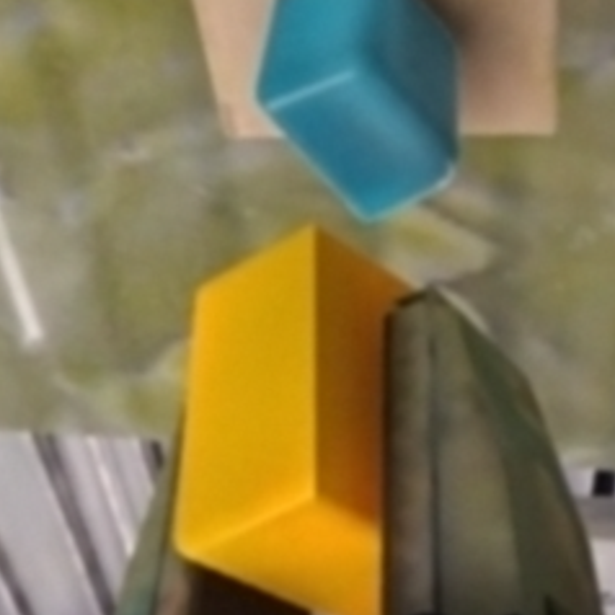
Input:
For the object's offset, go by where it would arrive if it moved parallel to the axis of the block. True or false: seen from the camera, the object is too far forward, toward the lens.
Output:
True
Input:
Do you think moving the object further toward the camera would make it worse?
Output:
Yes
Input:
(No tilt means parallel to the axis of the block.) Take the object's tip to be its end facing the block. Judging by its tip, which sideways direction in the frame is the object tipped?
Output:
Left
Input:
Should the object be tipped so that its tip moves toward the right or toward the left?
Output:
Its tip should move toward the right.
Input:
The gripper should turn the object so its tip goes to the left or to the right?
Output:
So the tip goes to the right.
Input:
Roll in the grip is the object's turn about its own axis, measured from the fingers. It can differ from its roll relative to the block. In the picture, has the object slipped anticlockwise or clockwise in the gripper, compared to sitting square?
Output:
anticlockwise
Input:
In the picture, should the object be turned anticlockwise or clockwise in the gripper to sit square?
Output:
clockwise
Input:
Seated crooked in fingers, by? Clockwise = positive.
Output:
-6°
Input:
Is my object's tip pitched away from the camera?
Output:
No.
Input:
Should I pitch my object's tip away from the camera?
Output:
Yes.
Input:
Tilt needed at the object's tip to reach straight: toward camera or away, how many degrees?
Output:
Away, 2°
